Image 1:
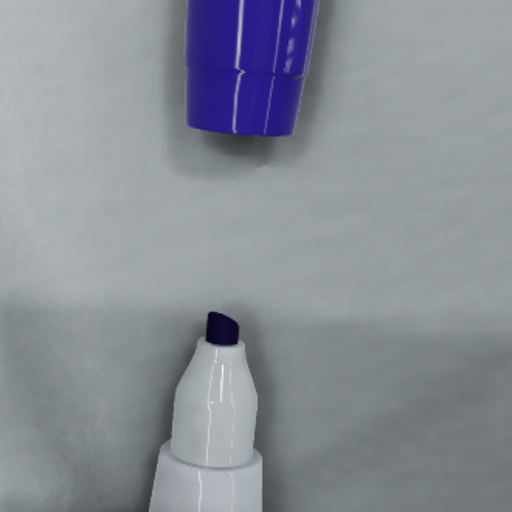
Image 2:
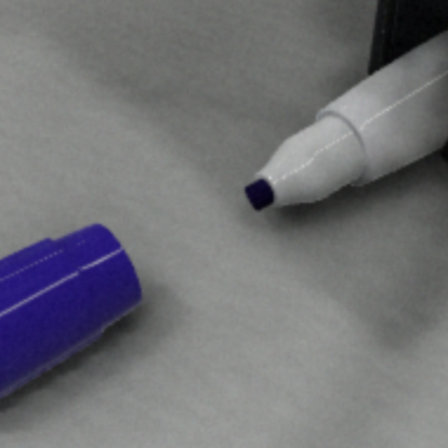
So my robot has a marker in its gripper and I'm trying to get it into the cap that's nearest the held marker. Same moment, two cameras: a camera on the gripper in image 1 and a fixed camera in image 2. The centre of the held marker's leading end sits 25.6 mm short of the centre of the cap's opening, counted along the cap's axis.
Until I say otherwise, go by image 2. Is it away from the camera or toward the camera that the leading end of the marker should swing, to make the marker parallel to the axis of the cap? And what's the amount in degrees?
toward, 0.7 deg

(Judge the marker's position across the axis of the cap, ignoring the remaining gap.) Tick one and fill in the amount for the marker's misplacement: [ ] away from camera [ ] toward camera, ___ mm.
Away from camera, 1 mm

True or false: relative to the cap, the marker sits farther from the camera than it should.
True

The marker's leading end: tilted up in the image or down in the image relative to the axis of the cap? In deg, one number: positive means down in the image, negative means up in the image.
0.9

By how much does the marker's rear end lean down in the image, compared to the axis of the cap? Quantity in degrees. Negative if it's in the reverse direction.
-0.9
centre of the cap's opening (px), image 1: x=239, y=129
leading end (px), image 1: x=220, y=310
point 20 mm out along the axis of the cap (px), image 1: x=224, y=275
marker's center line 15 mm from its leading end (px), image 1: x=211, y=410
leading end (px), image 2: x=246, y=202
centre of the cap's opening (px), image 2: x=117, y=264
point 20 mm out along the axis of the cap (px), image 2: x=219, y=208
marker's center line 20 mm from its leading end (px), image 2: x=336, y=150
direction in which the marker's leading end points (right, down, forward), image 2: [-0.80, 0.49, -0.34]
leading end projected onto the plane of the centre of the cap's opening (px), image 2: x=118, y=272
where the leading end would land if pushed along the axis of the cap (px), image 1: x=238, y=128
